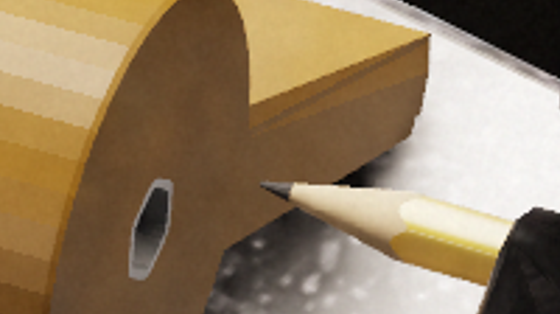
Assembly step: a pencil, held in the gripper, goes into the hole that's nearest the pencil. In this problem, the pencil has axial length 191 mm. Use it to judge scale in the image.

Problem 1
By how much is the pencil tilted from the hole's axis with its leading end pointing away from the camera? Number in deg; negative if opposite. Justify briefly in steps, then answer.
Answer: Leading end at (260, 183)
20 mm back along its center line: (450, 239)
If it were straight, that would be at (452, 237)
The difference has a component of 0.8 px closer to the camera
At about 2.83 px/mm, that's 0.8 / 2.83 = 0.3 mm
Its tail end leans asin(0.3 / 20) = 1° that way, so its leading end points farther from the camera
Answer: 1
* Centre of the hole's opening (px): (150, 229)
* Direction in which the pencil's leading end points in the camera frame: [-0.90, -0.26, 0.35]
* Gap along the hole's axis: 9.6 mm
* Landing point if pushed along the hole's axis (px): (170, 158)
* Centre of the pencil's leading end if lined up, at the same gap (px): (241, 254)
